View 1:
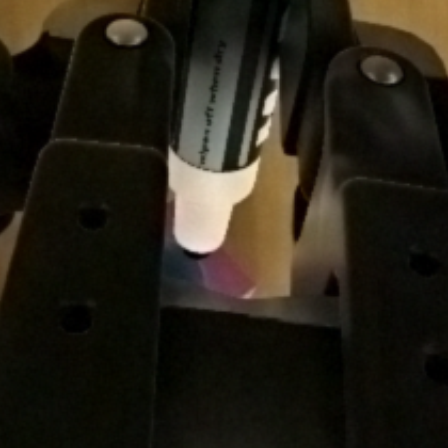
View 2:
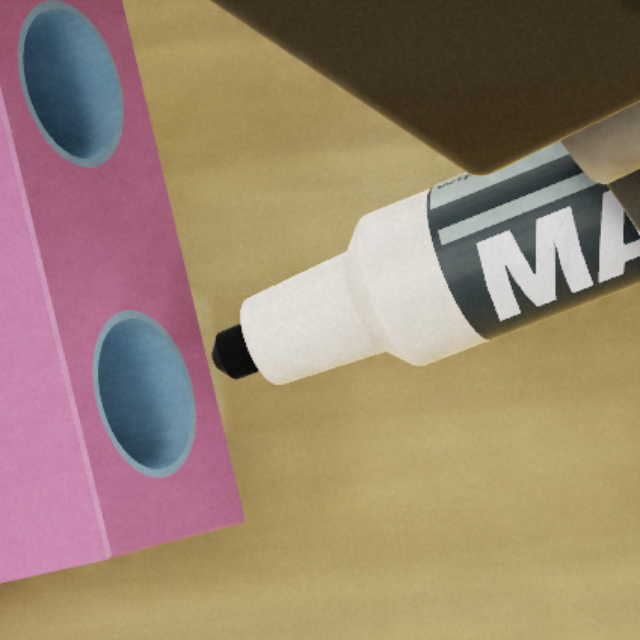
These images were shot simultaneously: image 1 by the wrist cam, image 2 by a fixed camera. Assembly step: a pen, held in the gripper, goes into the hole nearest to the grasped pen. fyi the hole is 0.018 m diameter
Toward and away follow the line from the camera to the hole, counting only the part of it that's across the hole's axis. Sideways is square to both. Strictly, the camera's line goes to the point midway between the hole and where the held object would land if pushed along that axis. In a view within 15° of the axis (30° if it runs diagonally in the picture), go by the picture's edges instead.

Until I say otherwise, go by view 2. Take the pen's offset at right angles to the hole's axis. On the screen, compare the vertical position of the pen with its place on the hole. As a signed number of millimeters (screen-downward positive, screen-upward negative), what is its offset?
-2 mm
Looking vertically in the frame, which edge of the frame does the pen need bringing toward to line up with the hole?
The bottom edge
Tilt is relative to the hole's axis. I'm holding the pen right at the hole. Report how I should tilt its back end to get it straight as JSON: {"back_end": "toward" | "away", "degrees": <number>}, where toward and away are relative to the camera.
{"back_end": "toward", "degrees": 13}
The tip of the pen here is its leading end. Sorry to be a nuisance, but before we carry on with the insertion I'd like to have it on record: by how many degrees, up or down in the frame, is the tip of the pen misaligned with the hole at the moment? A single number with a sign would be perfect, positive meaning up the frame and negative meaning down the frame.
-7°
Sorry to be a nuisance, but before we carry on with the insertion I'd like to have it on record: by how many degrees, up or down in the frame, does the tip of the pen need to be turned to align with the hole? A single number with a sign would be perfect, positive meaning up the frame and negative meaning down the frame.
+7°
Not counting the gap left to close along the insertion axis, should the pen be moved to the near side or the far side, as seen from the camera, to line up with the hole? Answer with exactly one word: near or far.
far
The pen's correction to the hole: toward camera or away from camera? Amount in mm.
Away from camera, 4 mm.
